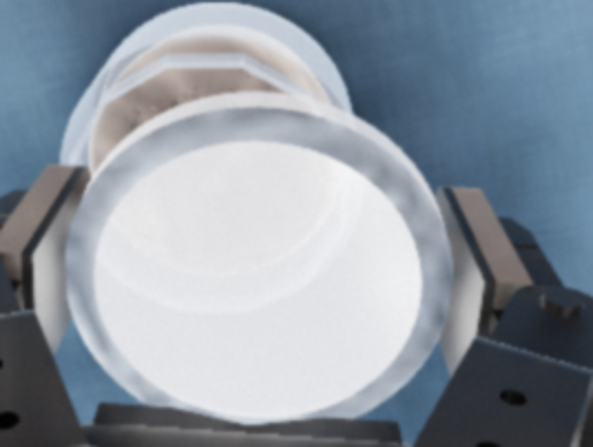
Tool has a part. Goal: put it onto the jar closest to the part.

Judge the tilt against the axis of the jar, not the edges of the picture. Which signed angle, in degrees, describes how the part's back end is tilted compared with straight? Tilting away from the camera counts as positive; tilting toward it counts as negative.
+2.0°
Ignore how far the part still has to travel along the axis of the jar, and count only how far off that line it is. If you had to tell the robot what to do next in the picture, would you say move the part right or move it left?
I'd say move it left.
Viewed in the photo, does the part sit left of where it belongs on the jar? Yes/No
No
